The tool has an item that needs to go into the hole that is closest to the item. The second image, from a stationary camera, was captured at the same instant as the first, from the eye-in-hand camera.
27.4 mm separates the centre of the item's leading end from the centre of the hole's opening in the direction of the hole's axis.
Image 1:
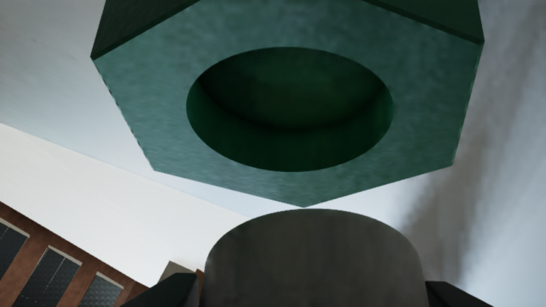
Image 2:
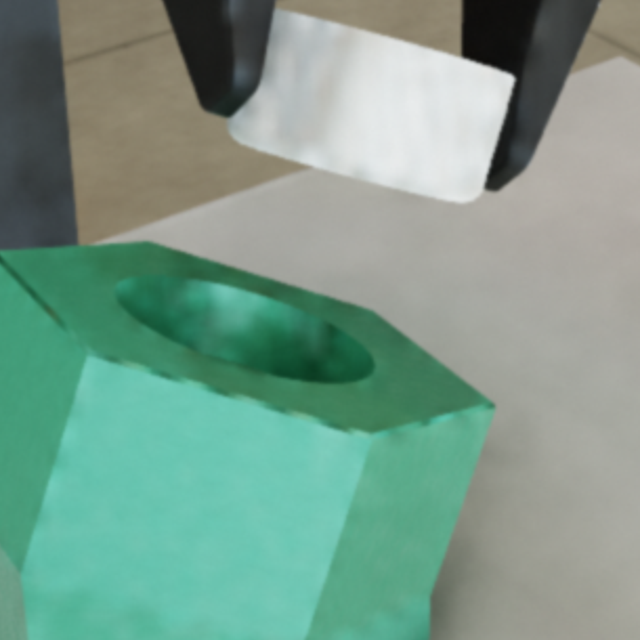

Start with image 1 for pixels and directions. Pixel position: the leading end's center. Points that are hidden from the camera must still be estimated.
(312, 265)

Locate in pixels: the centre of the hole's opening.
(289, 118)

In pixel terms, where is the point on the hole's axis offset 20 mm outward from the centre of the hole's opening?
(285, 210)

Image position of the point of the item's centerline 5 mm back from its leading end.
(312, 290)

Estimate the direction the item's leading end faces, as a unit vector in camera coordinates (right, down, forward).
[0.04, -0.75, 0.66]

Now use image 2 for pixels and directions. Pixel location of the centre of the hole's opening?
(248, 328)

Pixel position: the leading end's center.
(353, 173)

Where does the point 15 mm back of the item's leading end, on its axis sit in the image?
(380, 71)

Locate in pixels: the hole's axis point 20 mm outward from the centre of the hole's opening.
(289, 200)

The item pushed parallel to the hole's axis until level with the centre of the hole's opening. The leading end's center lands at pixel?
(295, 349)

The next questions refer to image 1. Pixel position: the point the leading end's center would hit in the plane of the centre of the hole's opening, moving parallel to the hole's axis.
(315, 137)

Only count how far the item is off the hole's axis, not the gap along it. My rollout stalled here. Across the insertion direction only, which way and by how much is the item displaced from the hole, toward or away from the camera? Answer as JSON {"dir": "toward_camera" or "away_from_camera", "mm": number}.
{"dir": "away_from_camera", "mm": 6.4}

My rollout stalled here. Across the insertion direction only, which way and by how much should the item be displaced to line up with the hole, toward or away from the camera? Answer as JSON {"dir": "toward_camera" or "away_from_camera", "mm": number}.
{"dir": "toward_camera", "mm": 6.4}

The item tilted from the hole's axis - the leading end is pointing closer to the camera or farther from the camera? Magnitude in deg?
farther, 8.8 deg

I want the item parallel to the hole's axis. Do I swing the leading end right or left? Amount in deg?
right, 1.1 deg

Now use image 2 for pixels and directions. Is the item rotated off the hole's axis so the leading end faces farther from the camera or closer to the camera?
closer

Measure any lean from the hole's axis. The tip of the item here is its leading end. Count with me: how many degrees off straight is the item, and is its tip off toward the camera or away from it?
8.4 degrees, toward the camera.
